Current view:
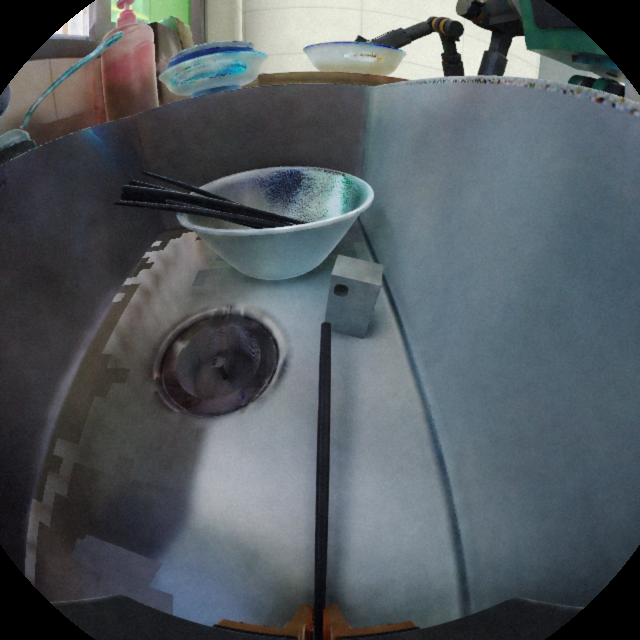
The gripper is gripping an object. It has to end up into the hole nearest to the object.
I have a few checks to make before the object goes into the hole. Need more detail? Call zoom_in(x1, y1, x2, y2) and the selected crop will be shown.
zoom_in(280, 260, 380, 360)
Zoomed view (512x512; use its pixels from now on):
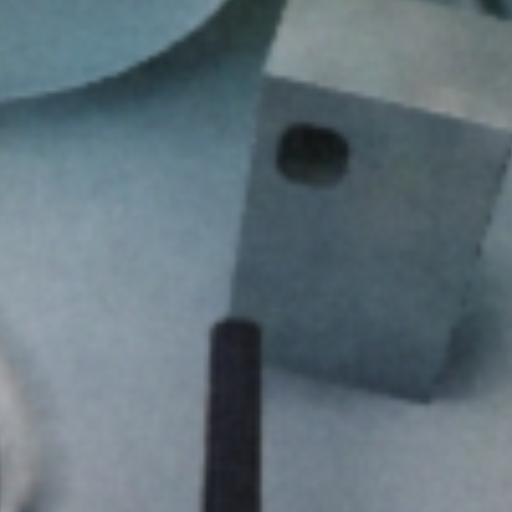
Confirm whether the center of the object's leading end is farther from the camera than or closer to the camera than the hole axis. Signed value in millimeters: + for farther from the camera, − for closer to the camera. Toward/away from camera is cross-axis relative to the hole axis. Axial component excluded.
10.2
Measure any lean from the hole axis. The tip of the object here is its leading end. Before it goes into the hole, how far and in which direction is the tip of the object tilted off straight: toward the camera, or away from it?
6° toward the camera
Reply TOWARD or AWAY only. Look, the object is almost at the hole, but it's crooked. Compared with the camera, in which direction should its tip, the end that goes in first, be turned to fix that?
AWAY
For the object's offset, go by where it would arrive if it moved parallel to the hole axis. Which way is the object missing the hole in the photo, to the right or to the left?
It's missing it to the left.
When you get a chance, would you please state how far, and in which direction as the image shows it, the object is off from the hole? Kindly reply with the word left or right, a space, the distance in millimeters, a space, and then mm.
left 3.3 mm
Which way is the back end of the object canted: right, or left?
It's canted right.
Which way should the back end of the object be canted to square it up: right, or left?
It should be canted left.
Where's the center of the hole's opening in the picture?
[312, 156]
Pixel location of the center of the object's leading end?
[235, 331]
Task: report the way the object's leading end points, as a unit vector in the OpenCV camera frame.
[0.02, -0.80, 0.60]
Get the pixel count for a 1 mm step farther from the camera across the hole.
5.4
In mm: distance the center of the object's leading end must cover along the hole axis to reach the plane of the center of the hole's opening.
27.3 mm
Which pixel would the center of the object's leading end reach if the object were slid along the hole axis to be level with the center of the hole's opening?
[275, 201]
